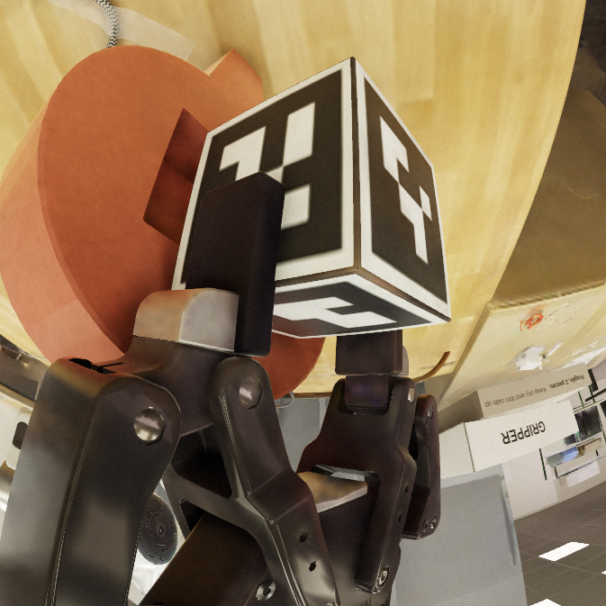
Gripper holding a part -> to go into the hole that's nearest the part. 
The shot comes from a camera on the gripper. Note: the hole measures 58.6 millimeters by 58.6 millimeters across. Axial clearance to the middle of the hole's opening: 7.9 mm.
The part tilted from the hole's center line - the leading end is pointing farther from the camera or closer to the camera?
farther
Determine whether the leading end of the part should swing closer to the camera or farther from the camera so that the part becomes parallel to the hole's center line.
closer
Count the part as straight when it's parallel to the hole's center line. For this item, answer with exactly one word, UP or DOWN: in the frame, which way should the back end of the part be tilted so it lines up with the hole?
UP
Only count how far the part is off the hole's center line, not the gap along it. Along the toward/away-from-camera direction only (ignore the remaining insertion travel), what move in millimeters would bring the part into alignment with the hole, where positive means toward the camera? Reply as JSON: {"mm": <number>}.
{"mm": -8.4}
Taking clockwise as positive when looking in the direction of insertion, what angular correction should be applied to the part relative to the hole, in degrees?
8°
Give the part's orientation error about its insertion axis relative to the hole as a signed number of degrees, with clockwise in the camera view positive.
-8°
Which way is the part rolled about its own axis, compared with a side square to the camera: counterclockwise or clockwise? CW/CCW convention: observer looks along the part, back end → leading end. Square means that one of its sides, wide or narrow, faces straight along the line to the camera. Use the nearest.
clockwise
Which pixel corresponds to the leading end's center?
(252, 242)
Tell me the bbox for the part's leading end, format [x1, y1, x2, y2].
[167, 132, 306, 339]
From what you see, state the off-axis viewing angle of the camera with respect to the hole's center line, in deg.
56°
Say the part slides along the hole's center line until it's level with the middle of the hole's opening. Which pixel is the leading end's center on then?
(235, 250)
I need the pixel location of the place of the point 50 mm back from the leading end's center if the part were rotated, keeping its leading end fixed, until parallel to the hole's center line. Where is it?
(385, 173)
